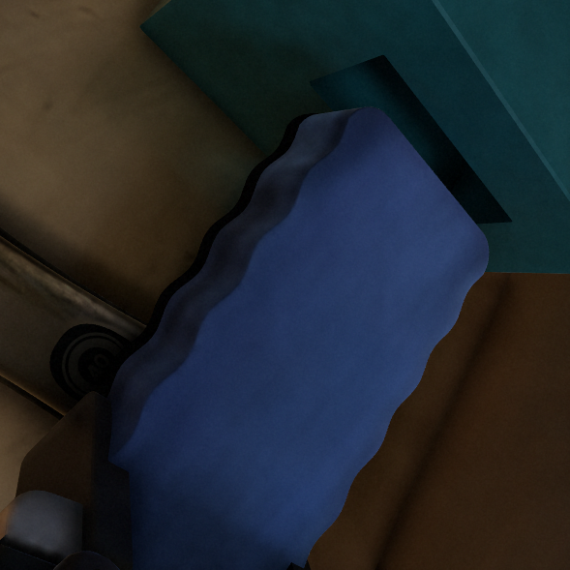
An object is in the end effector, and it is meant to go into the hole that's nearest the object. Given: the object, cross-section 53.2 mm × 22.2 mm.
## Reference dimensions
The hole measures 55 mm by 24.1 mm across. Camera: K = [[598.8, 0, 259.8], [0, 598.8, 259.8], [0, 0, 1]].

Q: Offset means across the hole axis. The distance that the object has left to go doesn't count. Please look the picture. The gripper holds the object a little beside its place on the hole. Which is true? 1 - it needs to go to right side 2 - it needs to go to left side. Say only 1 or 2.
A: 2
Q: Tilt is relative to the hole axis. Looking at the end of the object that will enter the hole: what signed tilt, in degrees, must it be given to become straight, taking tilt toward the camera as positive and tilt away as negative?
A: -7°
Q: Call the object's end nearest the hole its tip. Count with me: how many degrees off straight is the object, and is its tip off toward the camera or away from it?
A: 7 degrees, toward the camera.
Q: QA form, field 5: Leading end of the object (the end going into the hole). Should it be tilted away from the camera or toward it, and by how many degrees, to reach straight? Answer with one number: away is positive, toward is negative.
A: 7°
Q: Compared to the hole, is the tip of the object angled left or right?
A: Right.
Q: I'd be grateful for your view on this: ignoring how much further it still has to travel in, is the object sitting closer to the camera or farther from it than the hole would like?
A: closer
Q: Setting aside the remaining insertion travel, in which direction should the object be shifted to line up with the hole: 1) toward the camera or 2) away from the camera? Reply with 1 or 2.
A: 2
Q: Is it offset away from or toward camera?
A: Toward
